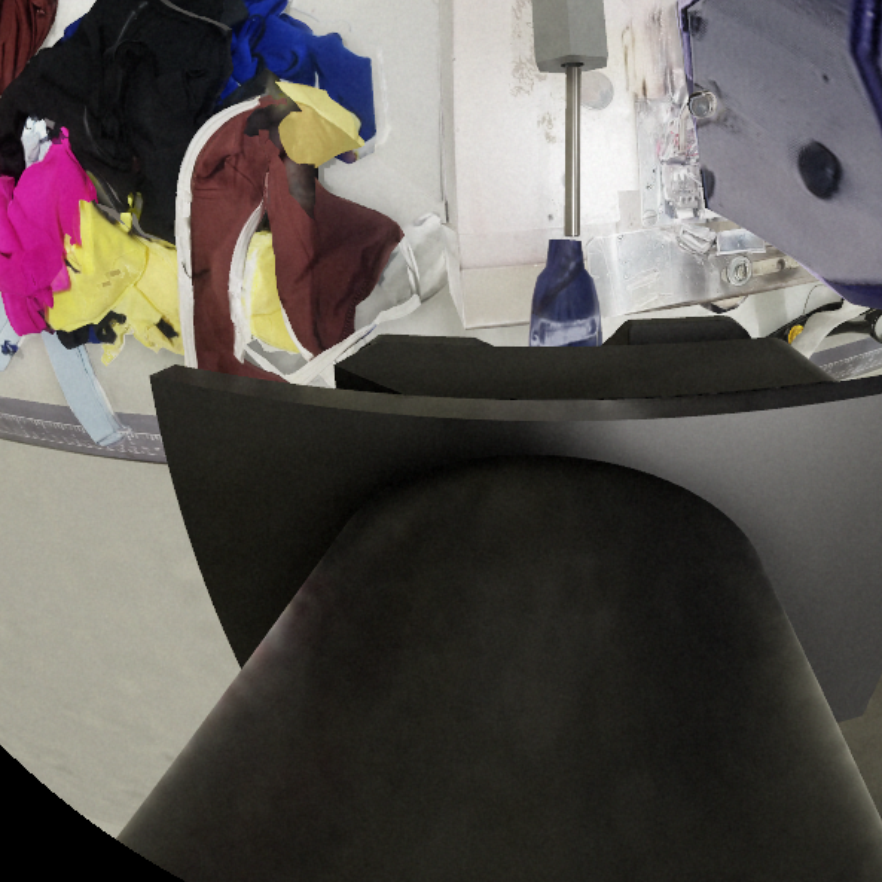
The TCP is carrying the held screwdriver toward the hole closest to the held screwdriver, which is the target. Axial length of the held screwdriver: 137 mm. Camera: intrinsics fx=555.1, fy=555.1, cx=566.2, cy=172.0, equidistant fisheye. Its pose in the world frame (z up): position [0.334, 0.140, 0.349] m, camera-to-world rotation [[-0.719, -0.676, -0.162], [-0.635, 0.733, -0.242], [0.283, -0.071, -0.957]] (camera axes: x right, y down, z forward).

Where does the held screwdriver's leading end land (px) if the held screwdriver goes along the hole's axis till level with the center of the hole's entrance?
(573, 66)
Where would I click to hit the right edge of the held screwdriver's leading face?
(581, 68)
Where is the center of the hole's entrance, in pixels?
(572, 64)
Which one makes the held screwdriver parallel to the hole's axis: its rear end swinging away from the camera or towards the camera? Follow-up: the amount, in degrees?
6° away
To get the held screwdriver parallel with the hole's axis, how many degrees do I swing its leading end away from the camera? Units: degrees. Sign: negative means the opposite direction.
-6
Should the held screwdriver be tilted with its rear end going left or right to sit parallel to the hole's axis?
Right
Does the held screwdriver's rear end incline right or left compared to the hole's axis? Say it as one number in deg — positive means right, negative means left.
-4
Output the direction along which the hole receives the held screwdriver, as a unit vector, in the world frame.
[0.71, -0.70, 0.00]
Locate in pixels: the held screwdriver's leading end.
(573, 68)
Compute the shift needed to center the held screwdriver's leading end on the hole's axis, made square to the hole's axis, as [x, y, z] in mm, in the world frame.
[0.7, 0.7, 2.2]
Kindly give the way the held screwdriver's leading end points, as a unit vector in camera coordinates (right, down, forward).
[0.00, -0.99, 0.15]
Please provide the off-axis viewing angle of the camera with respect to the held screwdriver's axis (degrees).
71
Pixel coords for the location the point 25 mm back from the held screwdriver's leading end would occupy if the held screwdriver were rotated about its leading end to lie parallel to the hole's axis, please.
(579, 147)
